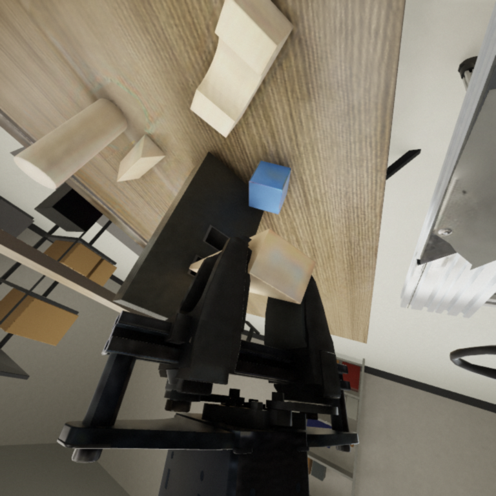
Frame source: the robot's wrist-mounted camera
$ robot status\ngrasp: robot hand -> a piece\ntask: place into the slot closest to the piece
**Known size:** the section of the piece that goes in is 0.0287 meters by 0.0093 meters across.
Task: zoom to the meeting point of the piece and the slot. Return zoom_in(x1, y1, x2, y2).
zoom_in(150, 170, 370, 390)
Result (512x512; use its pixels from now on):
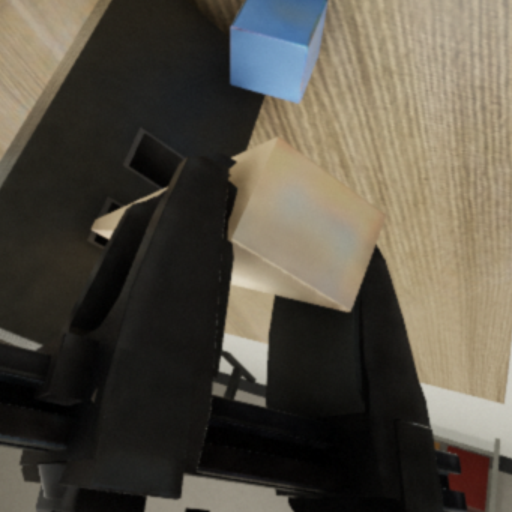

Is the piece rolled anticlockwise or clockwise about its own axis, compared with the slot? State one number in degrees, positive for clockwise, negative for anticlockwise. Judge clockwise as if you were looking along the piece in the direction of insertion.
0
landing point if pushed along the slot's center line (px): [124, 246]
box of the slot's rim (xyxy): [93, 201, 190, 285]
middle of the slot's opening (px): [145, 244]

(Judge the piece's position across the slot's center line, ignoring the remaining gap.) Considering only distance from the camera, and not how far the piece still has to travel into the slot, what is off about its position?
It is too close to the camera
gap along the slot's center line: 4.9 mm
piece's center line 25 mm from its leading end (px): [162, 242]

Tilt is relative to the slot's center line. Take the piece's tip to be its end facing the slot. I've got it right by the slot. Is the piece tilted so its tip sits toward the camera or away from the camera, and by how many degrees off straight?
Tip away from the camera, 8°

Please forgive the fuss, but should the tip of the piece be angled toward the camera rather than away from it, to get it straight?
Yes
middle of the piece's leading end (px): [131, 245]
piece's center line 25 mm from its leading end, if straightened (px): [172, 235]
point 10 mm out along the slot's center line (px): [160, 241]
